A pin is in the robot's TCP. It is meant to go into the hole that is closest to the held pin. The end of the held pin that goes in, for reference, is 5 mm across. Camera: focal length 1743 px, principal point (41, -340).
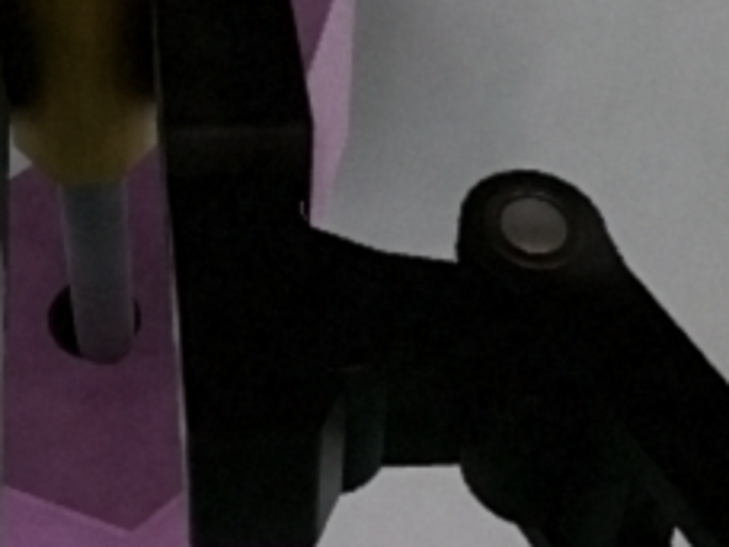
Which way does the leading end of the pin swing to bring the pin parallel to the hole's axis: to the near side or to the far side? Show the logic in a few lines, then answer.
If it were straight, the pin would be seen about 34° from end-on
It's seen about 22° from end-on
Its rear end leans 34 - 22 = 12° to the near side, so its leading end points to the far side
So: Near side
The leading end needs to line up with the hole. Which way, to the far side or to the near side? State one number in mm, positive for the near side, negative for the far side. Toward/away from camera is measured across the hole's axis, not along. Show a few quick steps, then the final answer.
Leading end at (106, 342), hole at (94, 317)
Gap along the axis ≈ 1.5 mm
Pushed straight in, it lands at (107, 352)
Its miss has a component of 35.8 px to the near side
Scale that way ≈ 10.2 px/mm
Offset = 35.8 / 10.2 = 3.5 mm
So: -3.5
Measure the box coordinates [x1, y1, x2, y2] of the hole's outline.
[54, 283, 133, 353]
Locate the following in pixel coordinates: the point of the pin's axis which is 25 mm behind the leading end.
(94, 211)
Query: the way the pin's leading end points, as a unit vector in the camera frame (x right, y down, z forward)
[0.06, 0.68, 0.73]
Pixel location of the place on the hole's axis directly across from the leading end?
(93, 307)
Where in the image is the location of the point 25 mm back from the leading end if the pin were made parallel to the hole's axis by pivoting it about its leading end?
(91, 152)
